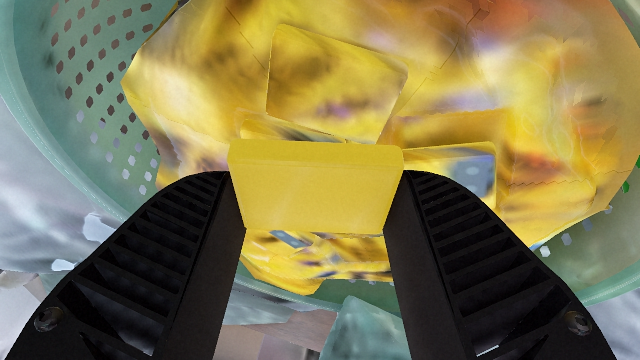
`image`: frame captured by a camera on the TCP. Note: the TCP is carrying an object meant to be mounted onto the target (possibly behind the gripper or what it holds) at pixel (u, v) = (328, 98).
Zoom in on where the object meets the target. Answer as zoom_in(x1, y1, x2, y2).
zoom_in(140, 0, 490, 350)
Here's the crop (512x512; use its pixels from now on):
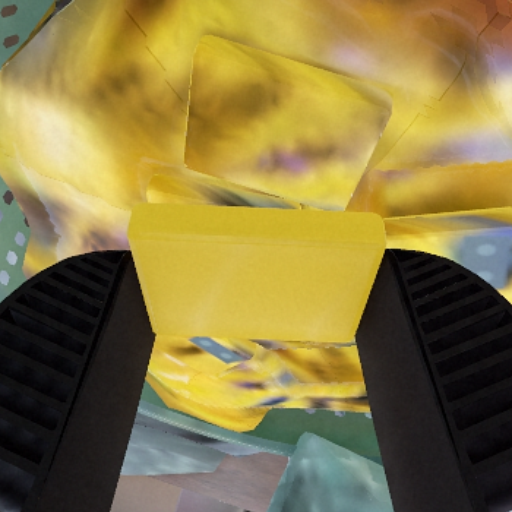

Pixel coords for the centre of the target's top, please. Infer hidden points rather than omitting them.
(275, 143)

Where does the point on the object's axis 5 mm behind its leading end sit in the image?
(255, 287)

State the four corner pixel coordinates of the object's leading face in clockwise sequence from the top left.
(130, 197), (385, 209), (351, 315), (156, 307)

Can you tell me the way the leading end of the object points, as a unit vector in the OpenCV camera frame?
[0.03, -0.80, 0.61]

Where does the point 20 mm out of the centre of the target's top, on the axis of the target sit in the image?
(254, 210)

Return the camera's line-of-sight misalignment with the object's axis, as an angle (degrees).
53.0 degrees

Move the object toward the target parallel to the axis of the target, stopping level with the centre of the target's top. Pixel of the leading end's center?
(287, 155)

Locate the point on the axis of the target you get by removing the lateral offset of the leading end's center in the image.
(240, 252)

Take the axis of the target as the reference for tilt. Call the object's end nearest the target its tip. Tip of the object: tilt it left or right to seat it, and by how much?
Right by 10.8°

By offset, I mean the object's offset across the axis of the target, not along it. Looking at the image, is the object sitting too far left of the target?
No

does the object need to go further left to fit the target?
yes

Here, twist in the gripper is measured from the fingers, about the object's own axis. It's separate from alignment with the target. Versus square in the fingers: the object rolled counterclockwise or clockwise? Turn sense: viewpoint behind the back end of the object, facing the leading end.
clockwise

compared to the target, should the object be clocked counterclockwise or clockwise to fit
clockwise

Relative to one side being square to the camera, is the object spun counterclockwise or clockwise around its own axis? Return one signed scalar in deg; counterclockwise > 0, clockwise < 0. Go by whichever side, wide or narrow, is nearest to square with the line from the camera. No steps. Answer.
0.2

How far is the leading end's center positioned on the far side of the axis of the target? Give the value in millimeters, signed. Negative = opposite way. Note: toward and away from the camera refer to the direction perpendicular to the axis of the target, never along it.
2.3

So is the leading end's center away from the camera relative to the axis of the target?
yes
